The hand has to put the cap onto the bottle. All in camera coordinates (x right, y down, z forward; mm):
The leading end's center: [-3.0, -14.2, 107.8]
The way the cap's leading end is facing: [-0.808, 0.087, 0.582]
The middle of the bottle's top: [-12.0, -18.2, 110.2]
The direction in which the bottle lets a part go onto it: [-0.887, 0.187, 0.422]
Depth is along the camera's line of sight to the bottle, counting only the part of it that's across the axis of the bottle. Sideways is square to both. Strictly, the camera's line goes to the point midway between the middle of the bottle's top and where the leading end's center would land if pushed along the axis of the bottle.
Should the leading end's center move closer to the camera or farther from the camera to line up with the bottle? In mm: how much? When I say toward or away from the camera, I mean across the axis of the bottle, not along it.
0 mm
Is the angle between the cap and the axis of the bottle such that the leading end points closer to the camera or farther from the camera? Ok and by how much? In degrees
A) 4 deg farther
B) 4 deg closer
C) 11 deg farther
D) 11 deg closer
C
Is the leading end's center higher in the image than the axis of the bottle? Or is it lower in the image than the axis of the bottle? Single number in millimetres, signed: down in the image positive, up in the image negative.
6
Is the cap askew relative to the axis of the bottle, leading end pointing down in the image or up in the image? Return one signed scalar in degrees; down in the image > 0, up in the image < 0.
-3
